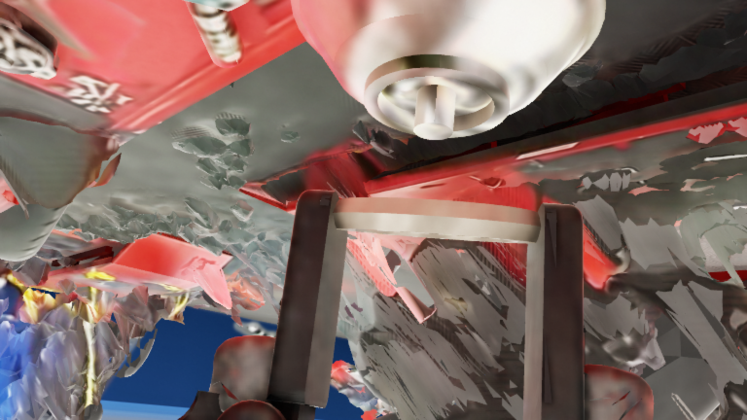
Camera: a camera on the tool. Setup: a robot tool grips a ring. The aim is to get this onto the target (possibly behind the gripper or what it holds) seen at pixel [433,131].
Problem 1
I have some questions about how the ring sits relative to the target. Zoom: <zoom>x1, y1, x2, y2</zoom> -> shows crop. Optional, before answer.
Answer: <zoom>230, 10, 560, 340</zoom>
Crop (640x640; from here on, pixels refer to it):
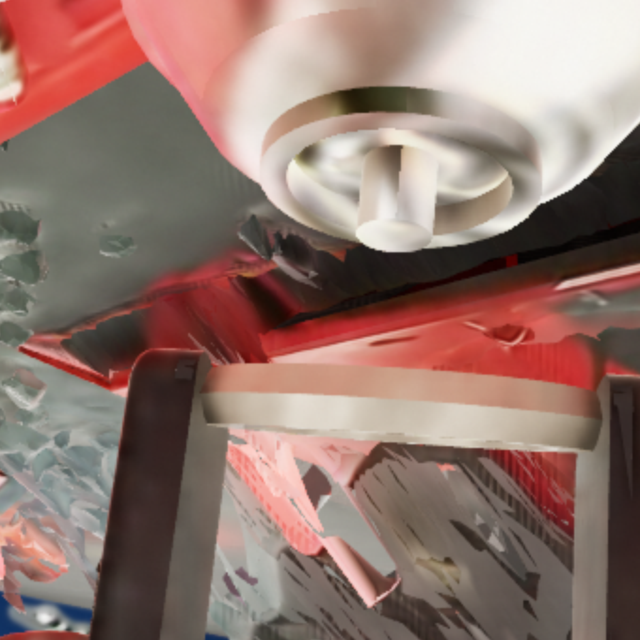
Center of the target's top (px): (394, 236)
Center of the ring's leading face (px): (401, 383)
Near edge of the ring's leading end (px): (405, 367)
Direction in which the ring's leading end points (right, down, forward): [0.07, -1.00, 0.06]

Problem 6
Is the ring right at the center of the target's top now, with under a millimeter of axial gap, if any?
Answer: No
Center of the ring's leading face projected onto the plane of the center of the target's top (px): (413, 235)
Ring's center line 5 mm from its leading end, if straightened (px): (397, 431)

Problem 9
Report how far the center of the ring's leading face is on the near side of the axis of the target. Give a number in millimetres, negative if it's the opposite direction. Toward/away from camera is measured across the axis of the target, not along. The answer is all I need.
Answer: 0.5

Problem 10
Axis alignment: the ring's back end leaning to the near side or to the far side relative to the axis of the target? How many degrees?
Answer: Far side, 14°

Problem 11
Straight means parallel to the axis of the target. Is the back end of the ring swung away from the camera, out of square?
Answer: Yes

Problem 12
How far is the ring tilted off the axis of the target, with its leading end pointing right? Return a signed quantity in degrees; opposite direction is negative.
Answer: -1

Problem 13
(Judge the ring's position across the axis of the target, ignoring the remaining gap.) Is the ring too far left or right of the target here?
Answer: right
